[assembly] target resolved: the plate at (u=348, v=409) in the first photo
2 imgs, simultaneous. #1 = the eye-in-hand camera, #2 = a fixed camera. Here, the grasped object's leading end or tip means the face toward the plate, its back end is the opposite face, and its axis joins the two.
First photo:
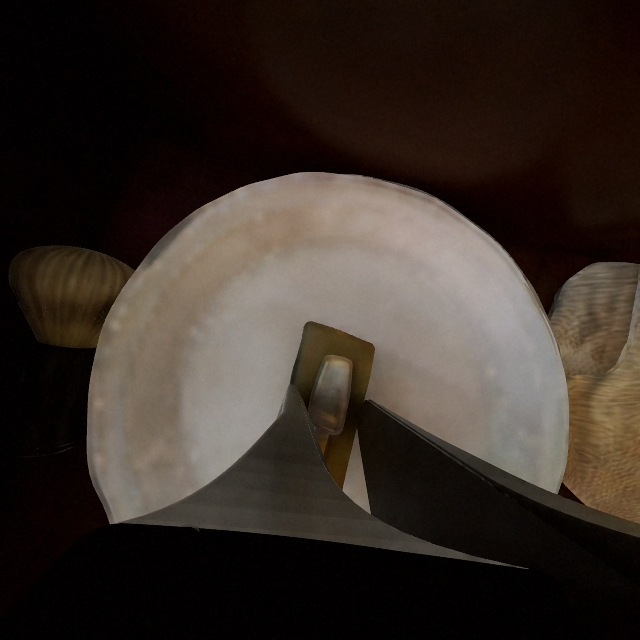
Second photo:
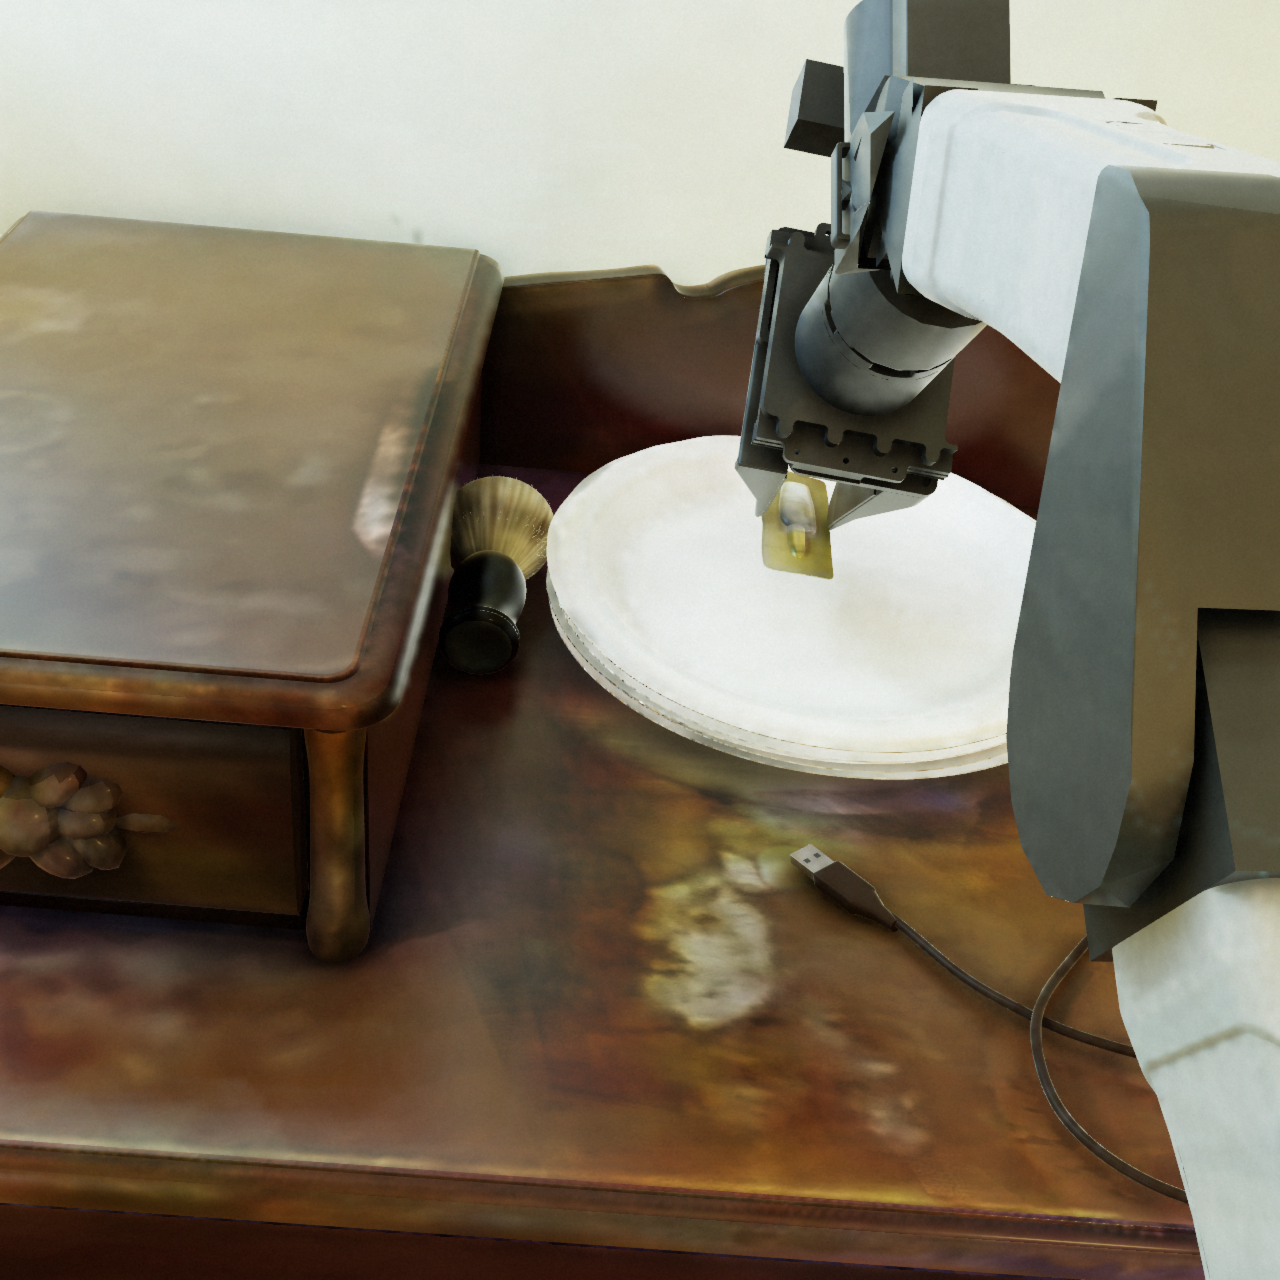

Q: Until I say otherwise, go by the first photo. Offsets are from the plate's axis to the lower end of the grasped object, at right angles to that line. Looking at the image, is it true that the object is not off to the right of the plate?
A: Yes

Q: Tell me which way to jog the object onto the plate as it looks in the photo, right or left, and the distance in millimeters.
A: Right, 16.8 millimeters

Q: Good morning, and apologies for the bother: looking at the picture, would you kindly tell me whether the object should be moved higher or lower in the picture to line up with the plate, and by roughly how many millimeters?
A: Lower, by 4.9 mm

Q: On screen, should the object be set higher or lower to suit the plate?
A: lower

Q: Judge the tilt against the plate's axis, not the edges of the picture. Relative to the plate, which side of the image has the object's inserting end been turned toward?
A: Left

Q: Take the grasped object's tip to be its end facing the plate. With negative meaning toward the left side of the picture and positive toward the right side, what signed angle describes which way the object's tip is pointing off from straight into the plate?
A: -5°

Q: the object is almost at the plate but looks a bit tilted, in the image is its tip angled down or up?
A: its tip is angled up.

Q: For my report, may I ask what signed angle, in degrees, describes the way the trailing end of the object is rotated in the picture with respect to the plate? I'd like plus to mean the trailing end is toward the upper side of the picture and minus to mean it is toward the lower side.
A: -10°
